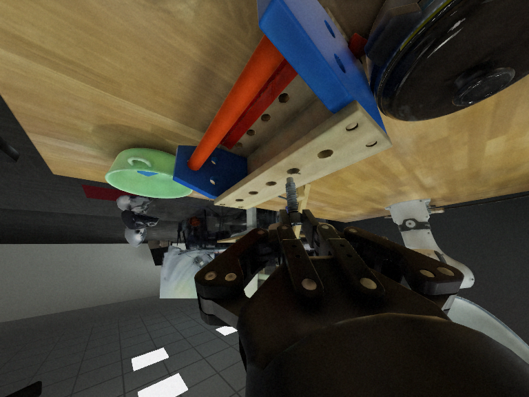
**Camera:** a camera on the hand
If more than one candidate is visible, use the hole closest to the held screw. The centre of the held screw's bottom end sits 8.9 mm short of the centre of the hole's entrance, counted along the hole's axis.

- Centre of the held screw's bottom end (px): (289, 178)
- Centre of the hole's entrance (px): (293, 171)
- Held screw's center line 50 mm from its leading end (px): (294, 223)
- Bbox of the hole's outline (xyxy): [286, 168, 299, 174]
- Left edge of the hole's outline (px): (286, 172)
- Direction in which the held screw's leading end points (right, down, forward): [-0.04, -0.94, 0.33]
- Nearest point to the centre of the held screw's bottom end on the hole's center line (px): (294, 178)
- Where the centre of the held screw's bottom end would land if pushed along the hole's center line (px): (288, 171)
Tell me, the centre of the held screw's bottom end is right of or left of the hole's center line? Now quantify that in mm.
Left, 4.7 mm
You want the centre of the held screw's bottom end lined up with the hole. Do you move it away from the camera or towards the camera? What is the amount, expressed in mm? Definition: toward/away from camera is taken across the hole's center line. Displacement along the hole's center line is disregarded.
Can't tell exactly from this view: probably between 6.0 mm towards and 5.0 mm away. I'd look again from closer, or from another side.
